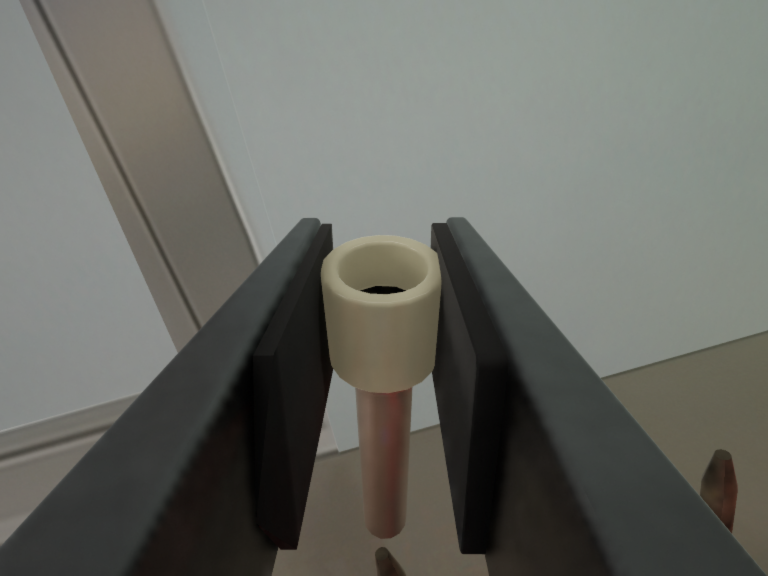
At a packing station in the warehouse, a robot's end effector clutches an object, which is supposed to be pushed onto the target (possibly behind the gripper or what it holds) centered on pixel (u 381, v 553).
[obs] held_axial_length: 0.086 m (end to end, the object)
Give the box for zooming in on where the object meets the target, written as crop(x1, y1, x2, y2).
crop(290, 396, 470, 576)
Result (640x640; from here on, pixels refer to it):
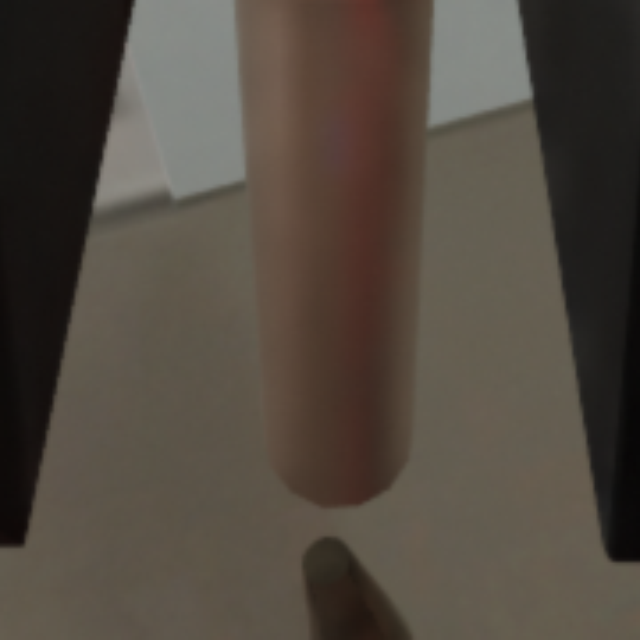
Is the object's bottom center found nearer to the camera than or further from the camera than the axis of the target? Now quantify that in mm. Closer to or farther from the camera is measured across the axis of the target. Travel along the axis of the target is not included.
4 mm further
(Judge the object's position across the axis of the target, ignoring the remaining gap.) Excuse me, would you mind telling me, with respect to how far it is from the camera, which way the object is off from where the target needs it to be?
Too far from the camera
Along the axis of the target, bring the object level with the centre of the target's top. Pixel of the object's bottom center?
[360, 492]
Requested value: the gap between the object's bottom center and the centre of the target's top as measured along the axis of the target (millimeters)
8
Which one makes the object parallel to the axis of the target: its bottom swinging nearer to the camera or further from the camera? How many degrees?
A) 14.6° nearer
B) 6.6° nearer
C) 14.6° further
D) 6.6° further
A
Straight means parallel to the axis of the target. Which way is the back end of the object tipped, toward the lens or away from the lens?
Toward the lens
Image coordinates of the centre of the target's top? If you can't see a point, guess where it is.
[326, 560]
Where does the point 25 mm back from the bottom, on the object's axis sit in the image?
[336, 254]
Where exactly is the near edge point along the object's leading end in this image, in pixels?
[363, 504]
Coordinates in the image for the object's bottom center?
[338, 429]
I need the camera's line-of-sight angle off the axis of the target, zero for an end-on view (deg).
36.0
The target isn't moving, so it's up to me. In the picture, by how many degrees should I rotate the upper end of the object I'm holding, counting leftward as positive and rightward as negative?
8.8°
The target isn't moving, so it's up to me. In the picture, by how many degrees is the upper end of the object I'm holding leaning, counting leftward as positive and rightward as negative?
-8.8°
